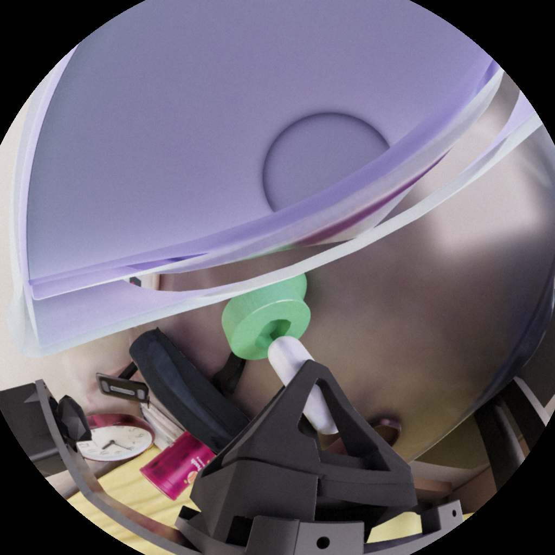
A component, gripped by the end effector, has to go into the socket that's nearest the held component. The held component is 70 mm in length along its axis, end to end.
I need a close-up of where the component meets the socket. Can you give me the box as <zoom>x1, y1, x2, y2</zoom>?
<zoom>180, 250, 350, 420</zoom>
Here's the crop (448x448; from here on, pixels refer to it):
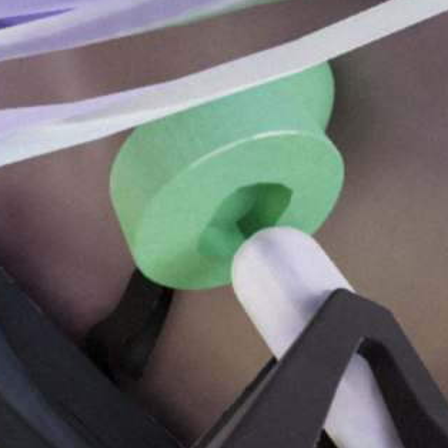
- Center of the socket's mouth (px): (245, 221)
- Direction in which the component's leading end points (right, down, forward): [-0.50, -0.58, 0.64]
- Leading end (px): (256, 240)
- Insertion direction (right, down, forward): [-0.43, -0.57, 0.70]

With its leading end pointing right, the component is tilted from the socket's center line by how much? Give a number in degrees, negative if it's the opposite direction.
-4

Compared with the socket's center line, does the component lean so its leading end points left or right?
Left
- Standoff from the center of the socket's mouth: 8 mm
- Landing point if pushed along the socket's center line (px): (242, 216)

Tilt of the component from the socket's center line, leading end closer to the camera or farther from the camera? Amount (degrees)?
4° closer

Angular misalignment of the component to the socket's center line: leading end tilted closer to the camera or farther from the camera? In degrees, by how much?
4° closer
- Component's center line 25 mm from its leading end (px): (310, 318)

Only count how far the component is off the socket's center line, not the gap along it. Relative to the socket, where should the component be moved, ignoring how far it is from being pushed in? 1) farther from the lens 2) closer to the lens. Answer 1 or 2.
1
